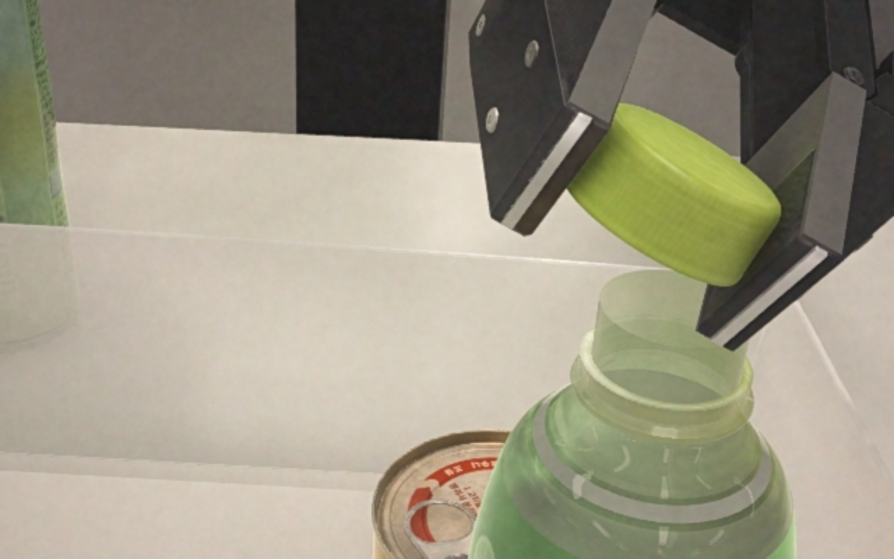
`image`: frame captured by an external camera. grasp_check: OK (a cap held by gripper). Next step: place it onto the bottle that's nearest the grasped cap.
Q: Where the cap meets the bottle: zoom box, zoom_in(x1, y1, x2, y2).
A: zoom_in(340, 29, 870, 559)
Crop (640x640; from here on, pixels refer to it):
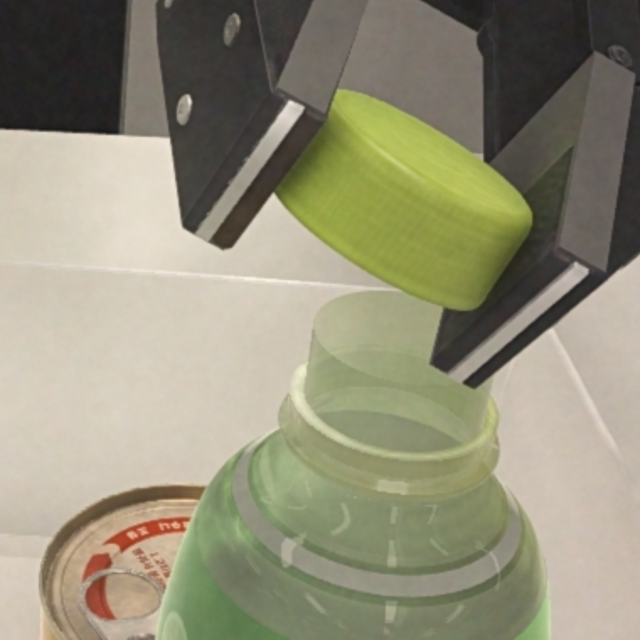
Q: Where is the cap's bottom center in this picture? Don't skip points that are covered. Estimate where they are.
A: (375,235)
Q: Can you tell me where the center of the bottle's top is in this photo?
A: (405,334)
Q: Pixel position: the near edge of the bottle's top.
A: (398,382)
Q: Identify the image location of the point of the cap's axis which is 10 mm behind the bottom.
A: (420,166)
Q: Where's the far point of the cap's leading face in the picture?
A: (376,201)
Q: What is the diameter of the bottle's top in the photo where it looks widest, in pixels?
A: 187 px
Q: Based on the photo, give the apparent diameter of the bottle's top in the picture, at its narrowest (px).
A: 91 px
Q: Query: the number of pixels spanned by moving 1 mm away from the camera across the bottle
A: 3.5
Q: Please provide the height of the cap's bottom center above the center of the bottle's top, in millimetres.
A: 21.4 mm
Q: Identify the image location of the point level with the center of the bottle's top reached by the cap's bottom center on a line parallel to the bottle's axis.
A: (350,383)
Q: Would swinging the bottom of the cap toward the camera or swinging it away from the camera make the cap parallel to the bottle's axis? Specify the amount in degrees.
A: Away, 9.1 degrees
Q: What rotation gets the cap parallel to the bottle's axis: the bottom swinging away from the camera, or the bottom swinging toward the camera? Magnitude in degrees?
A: Away, 9.1 degrees
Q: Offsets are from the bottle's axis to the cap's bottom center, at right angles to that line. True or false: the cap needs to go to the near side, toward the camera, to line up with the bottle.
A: False
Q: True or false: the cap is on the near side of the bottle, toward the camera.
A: True
